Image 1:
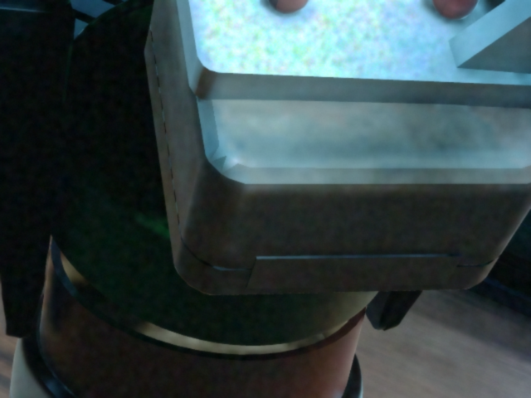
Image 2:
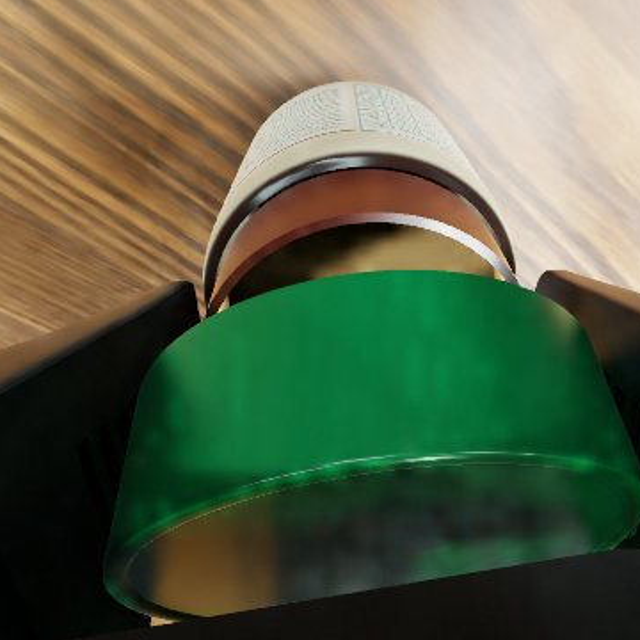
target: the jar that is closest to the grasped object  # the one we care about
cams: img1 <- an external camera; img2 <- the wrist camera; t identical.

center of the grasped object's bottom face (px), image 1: (220, 194)
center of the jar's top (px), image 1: (211, 263)
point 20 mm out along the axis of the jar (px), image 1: (230, 169)
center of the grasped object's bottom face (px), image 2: (375, 410)
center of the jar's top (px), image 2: (371, 362)
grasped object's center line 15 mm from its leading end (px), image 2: (385, 518)
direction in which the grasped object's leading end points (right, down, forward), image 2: [-0.12, -0.68, 0.72]
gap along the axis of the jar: 13.4 mm
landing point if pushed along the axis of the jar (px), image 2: (369, 351)
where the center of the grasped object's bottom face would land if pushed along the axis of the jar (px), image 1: (208, 256)
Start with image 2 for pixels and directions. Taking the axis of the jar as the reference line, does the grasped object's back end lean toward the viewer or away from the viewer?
away
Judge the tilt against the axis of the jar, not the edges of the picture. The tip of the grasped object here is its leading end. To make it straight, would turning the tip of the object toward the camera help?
No
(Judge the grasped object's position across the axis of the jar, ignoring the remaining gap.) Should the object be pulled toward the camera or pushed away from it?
pushed
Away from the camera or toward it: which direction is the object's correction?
Away from the camera.
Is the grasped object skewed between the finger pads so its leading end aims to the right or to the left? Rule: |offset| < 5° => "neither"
neither
